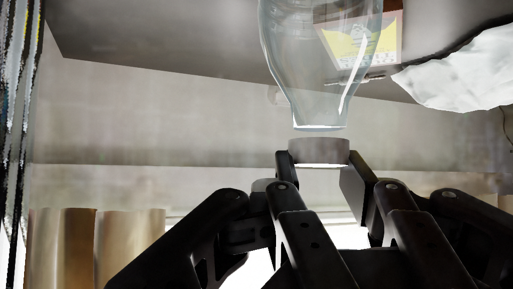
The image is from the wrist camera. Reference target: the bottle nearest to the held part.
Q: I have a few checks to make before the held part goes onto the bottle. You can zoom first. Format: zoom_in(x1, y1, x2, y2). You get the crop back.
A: zoom_in(270, 80, 380, 190)
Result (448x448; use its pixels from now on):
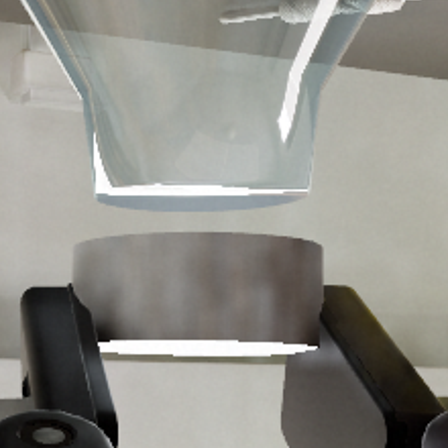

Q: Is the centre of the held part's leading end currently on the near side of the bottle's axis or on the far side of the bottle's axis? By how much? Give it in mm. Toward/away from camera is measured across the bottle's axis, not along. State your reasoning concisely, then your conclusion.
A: Leading end at (195, 248), bottle at (201, 196)
Gap along the axis ≈ 5.8 mm
Pushed straight on, it lands at (194, 201)
Its miss has a component of 5.2 px to the far side
Scale that way ≈ 1.33 px/mm
Offset = 5.2 / 1.33 = 3.9 mm
Final answer: far side, 3.9 mm

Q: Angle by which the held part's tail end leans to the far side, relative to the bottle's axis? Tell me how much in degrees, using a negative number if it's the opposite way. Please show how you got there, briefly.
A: If it were straight, the held part would be seen about 83° from end-on
It's seen about 83° from end-on
Its tail end leans 83 - 83 = 0°
Final answer: 0

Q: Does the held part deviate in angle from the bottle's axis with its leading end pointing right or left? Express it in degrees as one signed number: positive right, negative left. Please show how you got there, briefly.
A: Leading end at (195, 248)
10 mm back along its center line: (195, 331)
If it were straight, that would be at (196, 331)
The difference has a component of 1.3 px left
At about 8.5 px/mm, that's 1.3 / 8.5 = 0.2 mm
Its tail end leans asin(0.2 / 10) = 1° that way, so its leading end points right
Final answer: 1

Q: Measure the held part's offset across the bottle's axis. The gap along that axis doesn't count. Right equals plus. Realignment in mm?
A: 0.7 mm

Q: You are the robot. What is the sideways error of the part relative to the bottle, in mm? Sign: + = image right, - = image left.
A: -0.7 mm

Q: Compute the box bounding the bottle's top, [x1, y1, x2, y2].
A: [93, 177, 311, 212]

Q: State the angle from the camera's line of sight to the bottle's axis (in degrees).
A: 81 degrees

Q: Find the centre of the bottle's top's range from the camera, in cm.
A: 16.3 cm

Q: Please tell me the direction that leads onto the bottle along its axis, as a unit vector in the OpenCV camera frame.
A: [0.01, -0.99, 0.11]

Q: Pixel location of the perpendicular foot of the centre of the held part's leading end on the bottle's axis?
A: (201, 244)

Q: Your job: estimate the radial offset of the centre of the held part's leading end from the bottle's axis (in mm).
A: 4.0 mm
